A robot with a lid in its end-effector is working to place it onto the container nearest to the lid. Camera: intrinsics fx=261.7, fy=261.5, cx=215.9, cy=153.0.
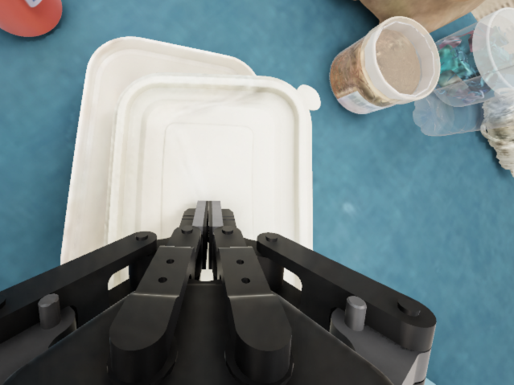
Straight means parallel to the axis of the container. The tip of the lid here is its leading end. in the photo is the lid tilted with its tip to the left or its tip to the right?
right
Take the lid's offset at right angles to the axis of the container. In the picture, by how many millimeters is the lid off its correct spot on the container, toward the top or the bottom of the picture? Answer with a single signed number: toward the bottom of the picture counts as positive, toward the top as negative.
+29.8 mm
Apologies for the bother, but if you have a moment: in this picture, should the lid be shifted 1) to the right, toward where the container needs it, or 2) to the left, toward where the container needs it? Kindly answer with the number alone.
2
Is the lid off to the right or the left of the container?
It's off to the right.
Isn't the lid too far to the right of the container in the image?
Yes
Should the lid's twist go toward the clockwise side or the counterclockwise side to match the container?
clockwise
